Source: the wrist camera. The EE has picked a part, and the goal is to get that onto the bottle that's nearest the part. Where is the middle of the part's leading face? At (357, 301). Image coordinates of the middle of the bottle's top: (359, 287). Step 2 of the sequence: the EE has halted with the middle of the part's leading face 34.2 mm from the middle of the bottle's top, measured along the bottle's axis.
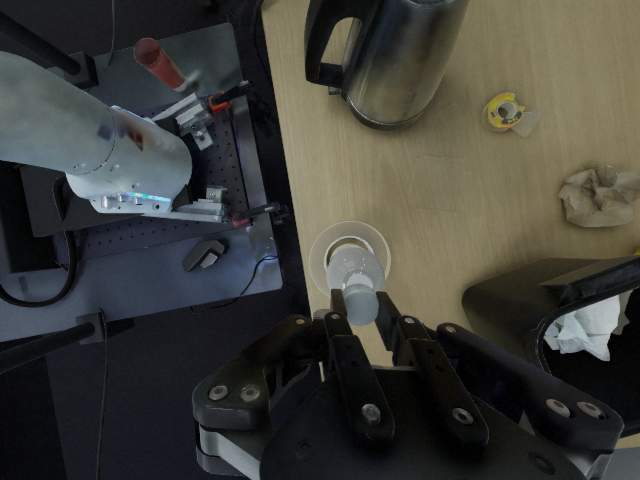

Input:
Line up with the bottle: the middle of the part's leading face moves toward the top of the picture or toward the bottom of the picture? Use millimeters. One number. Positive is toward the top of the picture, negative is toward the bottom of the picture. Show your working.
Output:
Leading end at (357, 301), bottle at (359, 287)
Gap along the axis ≈ 34.2 mm
Pushed straight on, it lands at (354, 289)
Its miss has a component of 2.3 px toward the bottom of the picture
Scale that way ≈ 1.14 px/mm
Offset = 2.3 / 1.14 = 2.0 mm
=> 2.0
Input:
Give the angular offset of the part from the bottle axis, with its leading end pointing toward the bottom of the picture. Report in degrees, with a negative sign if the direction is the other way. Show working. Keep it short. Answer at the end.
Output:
Leading end at (357, 301)
10 mm back along its center line: (359, 308)
If it were straight, that would be at (358, 305)
The difference has a component of 2.9 px toward the bottom of the picture
At about 1.46 px/mm, that's 2.9 / 1.46 = 2.0 mm
Its back end leans asin(2.0 / 10) = 12° that way, so its leading end points toward the top of the picture
=> -12
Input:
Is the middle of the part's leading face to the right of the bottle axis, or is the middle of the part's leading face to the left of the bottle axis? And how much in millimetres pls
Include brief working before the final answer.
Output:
Leading end at (357, 301), bottle at (359, 287)
Gap along the axis ≈ 34.2 mm
Pushed straight on, it lands at (354, 289)
Its miss has a component of 5.5 px to the left
Scale that way ≈ 1.16 px/mm
Offset = 5.5 / 1.16 = 4.7 mm
=> 4.7 mm left
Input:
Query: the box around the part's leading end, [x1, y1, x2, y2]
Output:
[338, 283, 377, 318]
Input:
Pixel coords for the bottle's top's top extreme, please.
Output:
(359, 274)
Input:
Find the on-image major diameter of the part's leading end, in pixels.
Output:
39
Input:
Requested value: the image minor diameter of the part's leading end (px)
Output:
35
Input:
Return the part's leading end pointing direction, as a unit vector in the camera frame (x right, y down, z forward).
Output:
[0.01, -0.22, 0.97]
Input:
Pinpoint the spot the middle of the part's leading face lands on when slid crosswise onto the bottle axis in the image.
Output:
(364, 298)
